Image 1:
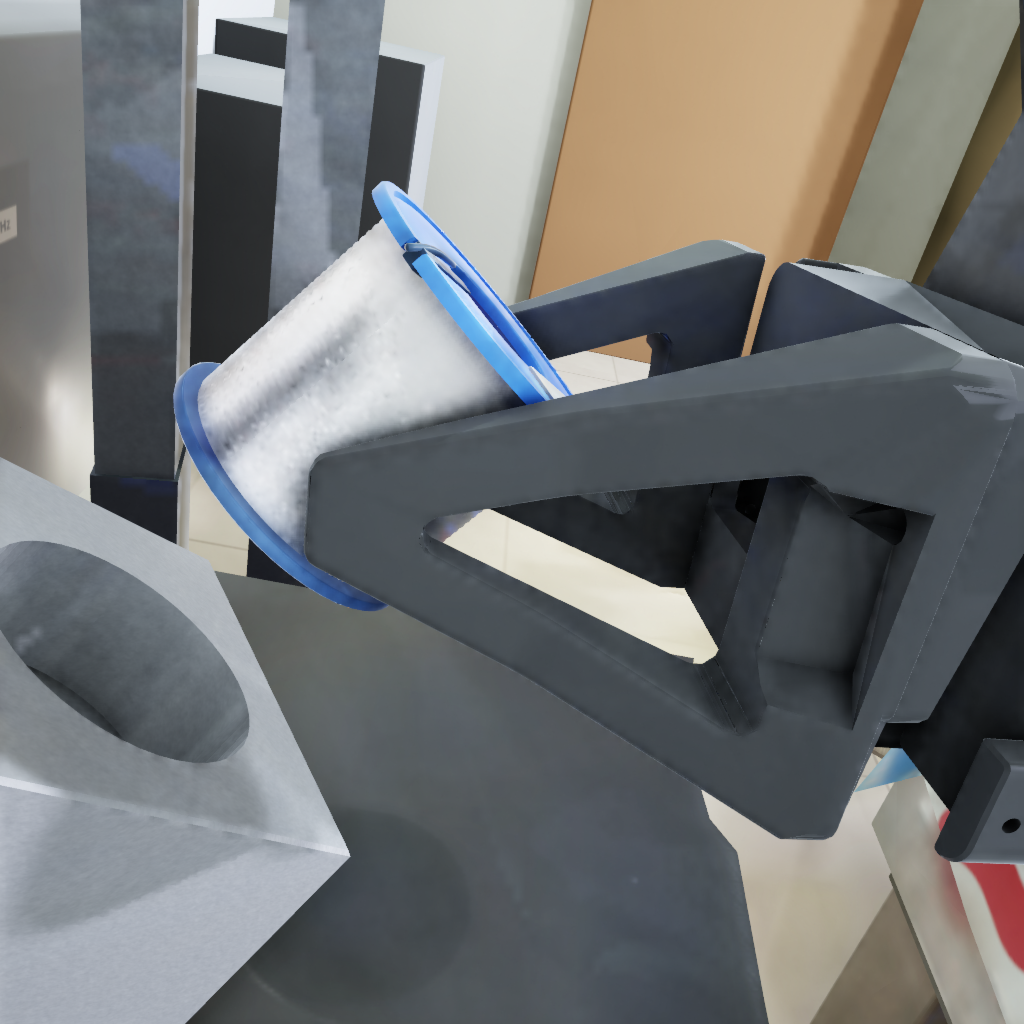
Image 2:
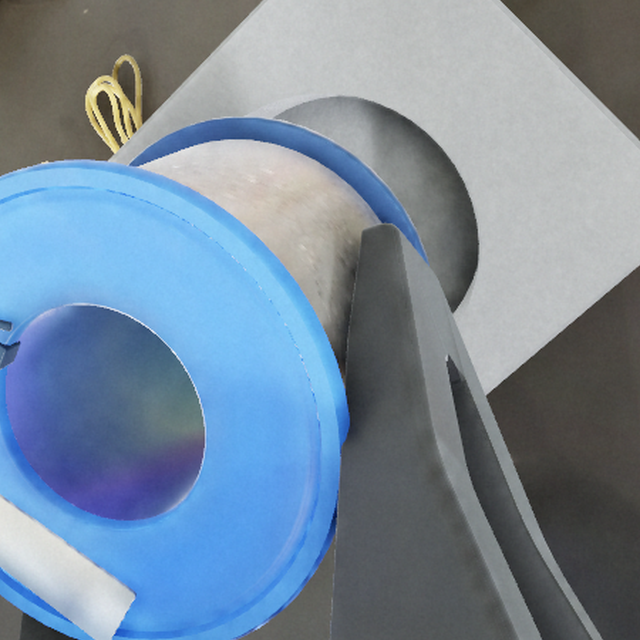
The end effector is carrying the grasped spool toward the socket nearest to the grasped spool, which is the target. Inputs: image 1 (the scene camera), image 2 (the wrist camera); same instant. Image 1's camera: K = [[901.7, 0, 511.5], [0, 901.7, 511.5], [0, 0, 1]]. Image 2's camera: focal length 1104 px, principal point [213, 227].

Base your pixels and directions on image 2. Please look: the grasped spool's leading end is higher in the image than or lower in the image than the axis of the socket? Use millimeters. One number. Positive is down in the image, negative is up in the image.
2.2

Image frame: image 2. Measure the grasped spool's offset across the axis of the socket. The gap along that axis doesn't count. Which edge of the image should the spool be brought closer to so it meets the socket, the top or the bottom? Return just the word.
top

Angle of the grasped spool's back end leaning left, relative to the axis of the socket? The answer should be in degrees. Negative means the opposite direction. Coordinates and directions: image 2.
9

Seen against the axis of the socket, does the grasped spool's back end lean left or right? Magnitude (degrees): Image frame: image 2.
Left, 9 deg

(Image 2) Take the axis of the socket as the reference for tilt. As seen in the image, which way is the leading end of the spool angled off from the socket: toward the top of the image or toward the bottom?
top

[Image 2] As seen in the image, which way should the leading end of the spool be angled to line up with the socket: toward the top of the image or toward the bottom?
bottom
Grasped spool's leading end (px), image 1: [294, 488]
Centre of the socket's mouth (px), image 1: [129, 646]
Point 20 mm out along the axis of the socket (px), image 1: [211, 558]
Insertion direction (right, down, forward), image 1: [-0.69, 0.72, 0.07]
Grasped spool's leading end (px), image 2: [253, 299]
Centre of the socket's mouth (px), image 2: [321, 247]
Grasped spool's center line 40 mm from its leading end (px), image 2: [101, 414]
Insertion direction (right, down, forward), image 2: [0.25, -0.10, 0.96]
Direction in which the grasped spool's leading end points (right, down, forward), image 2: [0.39, -0.22, 0.89]
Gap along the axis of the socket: 38.2 mm
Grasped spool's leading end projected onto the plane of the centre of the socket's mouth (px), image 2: [304, 260]
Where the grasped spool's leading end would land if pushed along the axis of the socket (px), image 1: [132, 660]

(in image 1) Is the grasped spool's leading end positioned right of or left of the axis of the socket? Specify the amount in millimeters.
Right, 1.9 mm

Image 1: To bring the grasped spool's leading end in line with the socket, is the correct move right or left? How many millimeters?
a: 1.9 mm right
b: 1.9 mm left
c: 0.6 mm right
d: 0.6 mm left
b
